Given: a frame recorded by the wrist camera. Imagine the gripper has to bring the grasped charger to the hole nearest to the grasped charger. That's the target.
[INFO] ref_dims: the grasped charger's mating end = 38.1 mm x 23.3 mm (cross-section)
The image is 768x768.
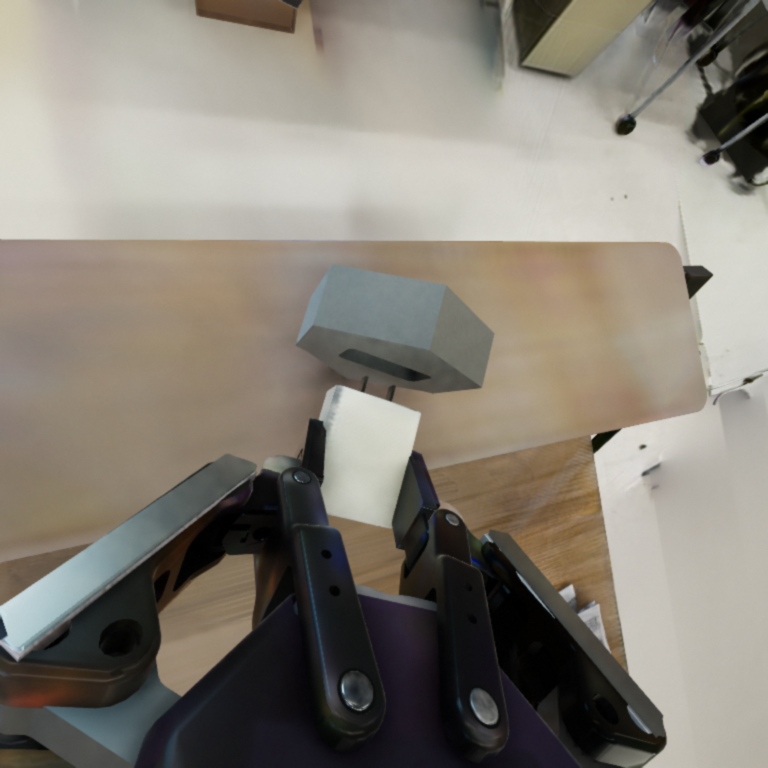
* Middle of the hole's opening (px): (384, 366)
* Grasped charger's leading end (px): (379, 381)
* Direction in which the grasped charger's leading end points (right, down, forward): [0.25, -0.94, 0.23]
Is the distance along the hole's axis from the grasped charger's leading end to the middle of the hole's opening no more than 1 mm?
No
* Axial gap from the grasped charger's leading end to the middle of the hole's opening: 7.8 mm
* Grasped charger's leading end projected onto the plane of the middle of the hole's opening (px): (383, 364)
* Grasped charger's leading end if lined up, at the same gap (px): (379, 383)
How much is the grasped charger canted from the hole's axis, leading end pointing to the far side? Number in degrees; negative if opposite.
+3
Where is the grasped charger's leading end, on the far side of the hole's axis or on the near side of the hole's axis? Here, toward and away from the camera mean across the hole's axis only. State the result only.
Near side
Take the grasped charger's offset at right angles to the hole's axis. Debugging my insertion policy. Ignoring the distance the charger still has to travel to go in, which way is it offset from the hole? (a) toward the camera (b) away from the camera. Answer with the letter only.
a
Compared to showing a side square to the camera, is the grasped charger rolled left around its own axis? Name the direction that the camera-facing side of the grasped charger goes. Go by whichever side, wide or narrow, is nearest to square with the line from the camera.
No
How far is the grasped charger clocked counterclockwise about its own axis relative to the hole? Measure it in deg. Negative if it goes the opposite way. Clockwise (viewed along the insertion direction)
+2
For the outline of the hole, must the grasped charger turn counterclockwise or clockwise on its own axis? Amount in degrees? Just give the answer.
2° clockwise
